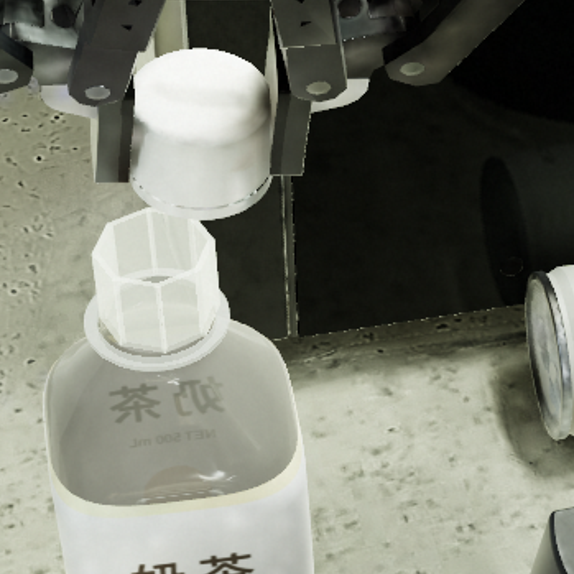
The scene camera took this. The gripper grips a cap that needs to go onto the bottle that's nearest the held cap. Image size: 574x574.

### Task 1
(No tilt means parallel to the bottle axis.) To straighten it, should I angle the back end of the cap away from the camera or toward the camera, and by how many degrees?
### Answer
Away from the camera, 2.5 degrees

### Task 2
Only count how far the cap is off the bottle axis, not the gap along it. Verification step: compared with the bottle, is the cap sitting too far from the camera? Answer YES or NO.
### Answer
YES

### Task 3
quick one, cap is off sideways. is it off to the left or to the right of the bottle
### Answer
to the right

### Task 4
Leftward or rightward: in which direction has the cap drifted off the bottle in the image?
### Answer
Rightward

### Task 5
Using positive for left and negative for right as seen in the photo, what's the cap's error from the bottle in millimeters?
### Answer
-11 mm

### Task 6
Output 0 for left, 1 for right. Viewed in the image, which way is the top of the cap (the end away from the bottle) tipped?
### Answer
1
